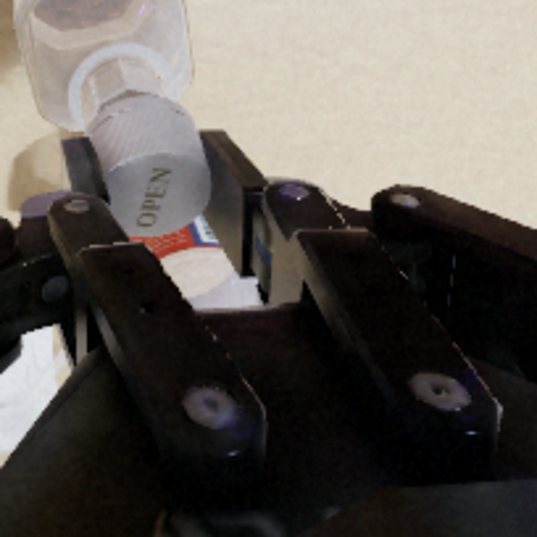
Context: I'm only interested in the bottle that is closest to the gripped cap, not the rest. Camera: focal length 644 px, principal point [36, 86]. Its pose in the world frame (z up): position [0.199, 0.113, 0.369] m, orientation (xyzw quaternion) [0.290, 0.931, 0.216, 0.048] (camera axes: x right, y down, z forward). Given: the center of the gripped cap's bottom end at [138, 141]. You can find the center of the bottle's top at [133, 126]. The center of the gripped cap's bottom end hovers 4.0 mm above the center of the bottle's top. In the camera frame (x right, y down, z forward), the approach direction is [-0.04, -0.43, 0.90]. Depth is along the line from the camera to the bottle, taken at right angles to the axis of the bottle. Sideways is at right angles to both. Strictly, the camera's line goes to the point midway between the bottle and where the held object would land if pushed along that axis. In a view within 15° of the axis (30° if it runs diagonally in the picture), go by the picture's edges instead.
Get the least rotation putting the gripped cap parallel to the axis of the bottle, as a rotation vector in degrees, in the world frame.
[9, -5, 0]
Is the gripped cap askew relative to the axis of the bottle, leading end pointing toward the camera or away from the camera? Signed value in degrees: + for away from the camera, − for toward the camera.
-10.2
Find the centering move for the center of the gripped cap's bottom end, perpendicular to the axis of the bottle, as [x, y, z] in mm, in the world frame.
[-0.6, -2.6, 0.0]
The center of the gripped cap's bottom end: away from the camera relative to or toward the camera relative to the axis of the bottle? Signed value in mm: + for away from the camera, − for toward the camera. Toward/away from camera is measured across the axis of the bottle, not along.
2.7
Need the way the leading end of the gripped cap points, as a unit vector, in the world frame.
[-0.09, -0.16, -0.98]
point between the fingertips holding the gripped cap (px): [141, 168]
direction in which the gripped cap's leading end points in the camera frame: [-0.05, -0.59, 0.81]
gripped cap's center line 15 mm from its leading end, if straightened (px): [149, 171]
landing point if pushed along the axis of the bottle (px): [136, 134]
